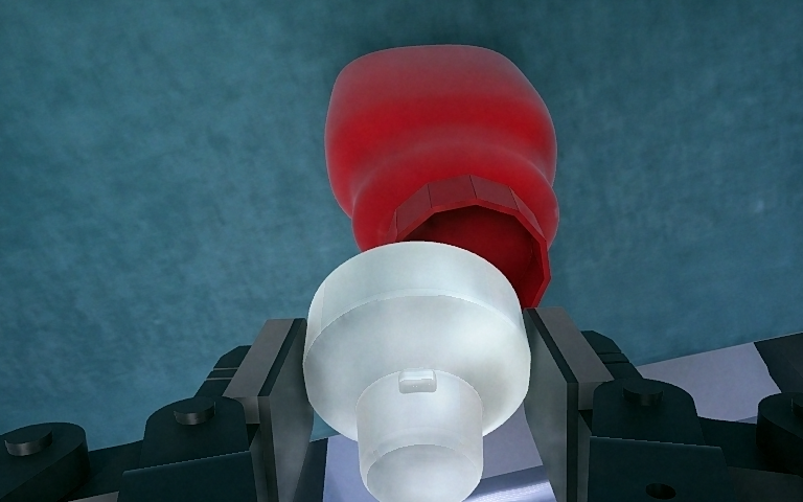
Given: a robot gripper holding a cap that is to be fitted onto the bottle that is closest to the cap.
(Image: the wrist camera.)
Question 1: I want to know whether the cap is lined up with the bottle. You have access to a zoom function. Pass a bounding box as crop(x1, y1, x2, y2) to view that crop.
crop(130, 52, 580, 502)
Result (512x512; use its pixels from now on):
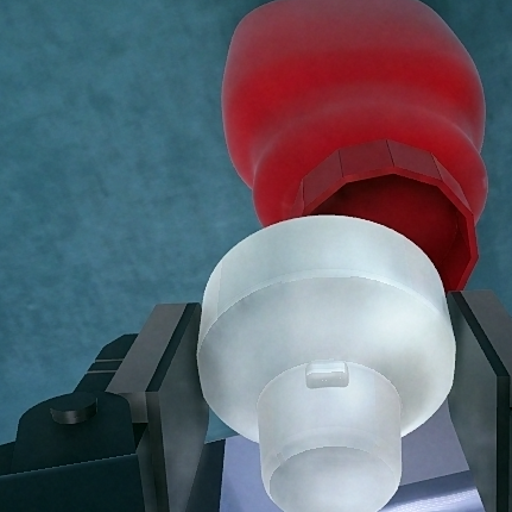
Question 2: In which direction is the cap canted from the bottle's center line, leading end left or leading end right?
right
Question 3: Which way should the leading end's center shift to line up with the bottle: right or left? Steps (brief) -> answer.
Leading end at [323, 310], bottle at [384, 254]
Gap along the axis ≈ 15.1 mm
Pushed straight on, it lands at [320, 266]
Its miss has a component of 65.6 px left
Scale that way ≈ 5.33 px/mm
Offset = 65.6 / 5.33 = 12.3 mm
Answer: right
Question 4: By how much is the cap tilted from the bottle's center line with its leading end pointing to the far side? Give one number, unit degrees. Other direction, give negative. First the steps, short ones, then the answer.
If it were straight, the cap would be seen about 33° from end-on
It's seen about 43° from end-on
Its rear end leans 43 - 33 = 10° to the far side, so its leading end points to the near side
Answer: -10
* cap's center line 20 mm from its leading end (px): [328, 400]
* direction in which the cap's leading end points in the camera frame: [-0.02, -0.60, 0.80]
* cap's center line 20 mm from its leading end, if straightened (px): [330, 383]
